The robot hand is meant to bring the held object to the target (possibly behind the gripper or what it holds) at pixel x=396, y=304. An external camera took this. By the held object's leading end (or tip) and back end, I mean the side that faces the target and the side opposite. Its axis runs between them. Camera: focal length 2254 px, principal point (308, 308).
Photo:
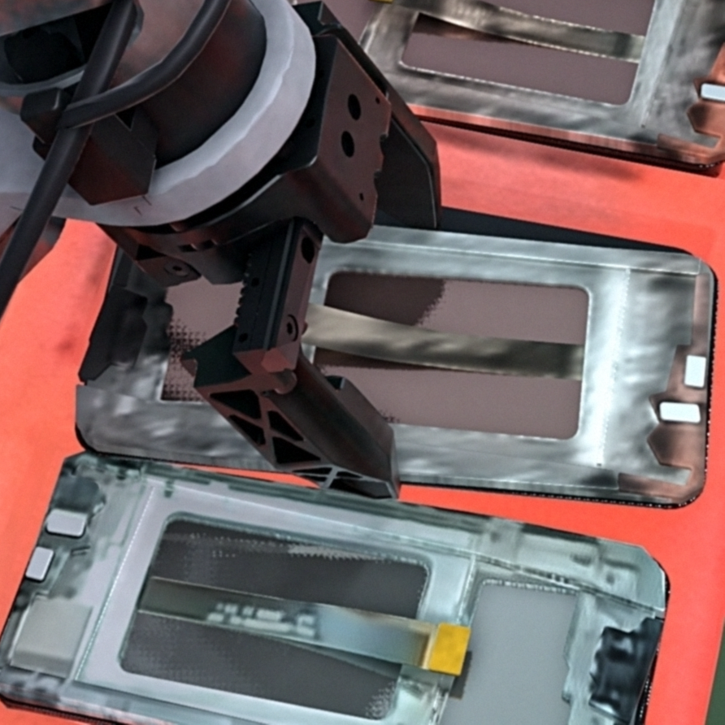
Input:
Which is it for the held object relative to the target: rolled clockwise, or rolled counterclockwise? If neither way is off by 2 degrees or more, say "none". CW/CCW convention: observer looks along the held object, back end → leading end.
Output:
Counterclockwise
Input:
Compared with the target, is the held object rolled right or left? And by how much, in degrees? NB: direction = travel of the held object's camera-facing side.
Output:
Right, 6 degrees
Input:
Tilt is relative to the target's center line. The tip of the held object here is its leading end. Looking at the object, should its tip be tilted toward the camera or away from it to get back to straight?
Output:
toward
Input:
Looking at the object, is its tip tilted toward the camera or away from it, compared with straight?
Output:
away
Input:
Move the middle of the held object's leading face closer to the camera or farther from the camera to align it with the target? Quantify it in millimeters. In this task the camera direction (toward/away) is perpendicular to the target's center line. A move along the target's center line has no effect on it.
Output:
Farther, 33.8 mm
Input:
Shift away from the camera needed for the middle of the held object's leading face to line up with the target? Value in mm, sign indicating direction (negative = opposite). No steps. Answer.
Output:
+33.8
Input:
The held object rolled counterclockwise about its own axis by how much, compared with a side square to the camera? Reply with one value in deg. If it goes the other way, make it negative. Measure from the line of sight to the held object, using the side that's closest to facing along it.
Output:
-13
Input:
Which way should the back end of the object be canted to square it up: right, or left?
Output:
It should be canted right.
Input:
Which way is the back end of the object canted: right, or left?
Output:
It's canted left.
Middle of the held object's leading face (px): (398, 356)
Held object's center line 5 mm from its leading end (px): (397, 346)
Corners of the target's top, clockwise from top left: (160, 154), (710, 251), (662, 474), (78, 358)
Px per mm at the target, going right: 3.7
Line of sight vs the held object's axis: 31 degrees
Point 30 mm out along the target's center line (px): (393, 236)
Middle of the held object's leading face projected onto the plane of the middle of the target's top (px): (400, 408)
